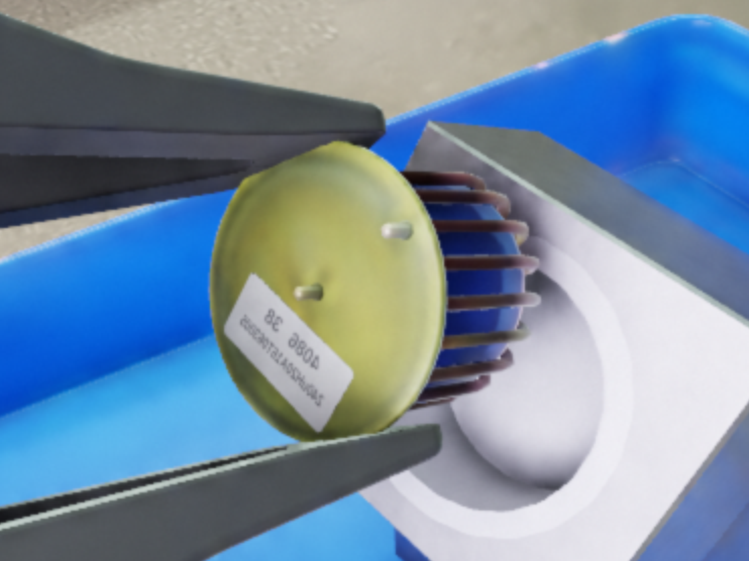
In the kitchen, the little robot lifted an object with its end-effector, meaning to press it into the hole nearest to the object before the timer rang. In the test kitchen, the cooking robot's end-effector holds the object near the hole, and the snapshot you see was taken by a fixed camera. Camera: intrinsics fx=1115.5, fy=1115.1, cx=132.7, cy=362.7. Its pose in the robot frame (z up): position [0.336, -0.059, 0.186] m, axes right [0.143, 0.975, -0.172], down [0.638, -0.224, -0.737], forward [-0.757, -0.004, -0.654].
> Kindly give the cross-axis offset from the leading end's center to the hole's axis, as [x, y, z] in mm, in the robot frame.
[9.6, -0.6, -9.5]
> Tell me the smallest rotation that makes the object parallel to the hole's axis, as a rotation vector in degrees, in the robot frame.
[-1, 0, 1]
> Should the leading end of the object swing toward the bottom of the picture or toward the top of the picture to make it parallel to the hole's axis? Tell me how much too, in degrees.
0 deg
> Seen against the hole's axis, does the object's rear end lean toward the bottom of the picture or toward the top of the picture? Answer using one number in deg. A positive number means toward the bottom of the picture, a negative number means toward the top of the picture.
0
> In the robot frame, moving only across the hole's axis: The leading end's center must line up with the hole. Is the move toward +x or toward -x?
+x
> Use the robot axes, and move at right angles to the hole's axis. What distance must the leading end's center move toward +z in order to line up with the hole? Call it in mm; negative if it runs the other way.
-9.5
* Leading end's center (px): [447, 284]
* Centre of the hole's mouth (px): [478, 382]
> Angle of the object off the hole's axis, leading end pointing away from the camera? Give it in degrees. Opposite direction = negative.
-2
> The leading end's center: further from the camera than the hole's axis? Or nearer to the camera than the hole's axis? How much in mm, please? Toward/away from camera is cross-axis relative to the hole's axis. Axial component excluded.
Further, 1.3 mm
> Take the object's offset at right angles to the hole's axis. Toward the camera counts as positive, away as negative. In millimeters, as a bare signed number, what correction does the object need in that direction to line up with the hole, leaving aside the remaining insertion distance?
1.3
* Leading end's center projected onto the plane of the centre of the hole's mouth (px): [457, 283]
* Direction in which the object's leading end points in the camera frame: [0.78, -0.09, 0.62]
